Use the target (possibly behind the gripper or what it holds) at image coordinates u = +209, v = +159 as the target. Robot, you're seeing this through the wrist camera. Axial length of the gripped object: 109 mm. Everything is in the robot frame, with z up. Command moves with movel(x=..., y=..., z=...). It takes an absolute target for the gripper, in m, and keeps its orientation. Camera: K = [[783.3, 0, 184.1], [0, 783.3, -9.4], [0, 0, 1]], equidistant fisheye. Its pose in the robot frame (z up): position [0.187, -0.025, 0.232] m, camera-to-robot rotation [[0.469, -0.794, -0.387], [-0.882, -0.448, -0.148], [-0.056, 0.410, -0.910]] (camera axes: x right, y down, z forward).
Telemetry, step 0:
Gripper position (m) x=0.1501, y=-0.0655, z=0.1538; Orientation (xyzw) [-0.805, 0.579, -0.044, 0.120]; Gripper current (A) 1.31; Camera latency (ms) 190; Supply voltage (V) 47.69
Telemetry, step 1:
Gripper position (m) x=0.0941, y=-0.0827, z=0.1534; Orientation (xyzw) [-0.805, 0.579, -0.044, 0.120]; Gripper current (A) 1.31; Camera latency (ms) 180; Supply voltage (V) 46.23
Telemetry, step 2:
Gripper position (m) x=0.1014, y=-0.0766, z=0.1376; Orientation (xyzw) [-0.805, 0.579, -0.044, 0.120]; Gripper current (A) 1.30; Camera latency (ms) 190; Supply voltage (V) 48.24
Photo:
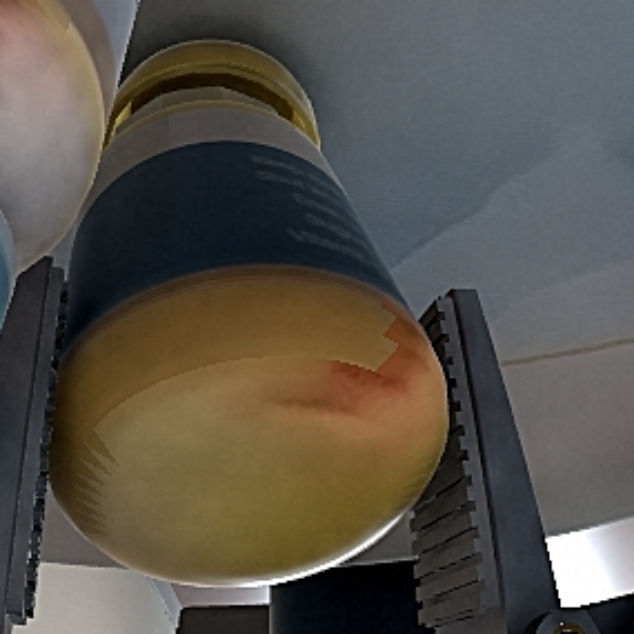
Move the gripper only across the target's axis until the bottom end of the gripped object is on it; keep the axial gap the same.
movel(x=0.1003, y=-0.0789, z=0.1376)
